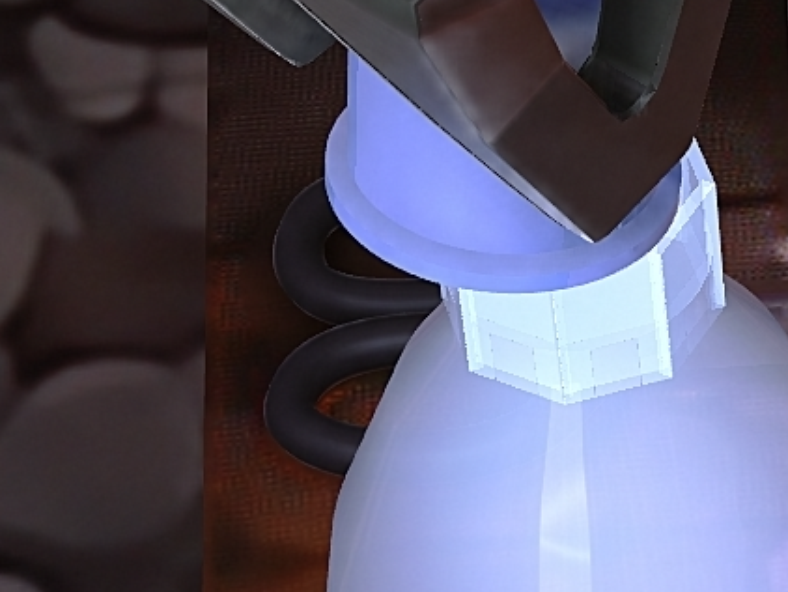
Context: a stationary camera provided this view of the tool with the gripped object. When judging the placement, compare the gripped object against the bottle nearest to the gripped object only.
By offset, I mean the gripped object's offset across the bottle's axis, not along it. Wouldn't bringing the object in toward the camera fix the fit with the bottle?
No
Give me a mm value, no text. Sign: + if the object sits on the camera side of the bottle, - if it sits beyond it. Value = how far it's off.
6.5
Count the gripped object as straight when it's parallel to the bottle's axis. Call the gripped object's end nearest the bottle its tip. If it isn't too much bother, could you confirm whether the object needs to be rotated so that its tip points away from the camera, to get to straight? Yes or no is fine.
Yes
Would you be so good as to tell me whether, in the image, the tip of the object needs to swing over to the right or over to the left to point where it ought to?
It needs to swing 9° over to the right.
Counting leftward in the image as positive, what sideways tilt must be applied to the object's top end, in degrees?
9°
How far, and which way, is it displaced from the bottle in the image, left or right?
6.3 mm left
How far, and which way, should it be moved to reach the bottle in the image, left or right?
6.3 mm right
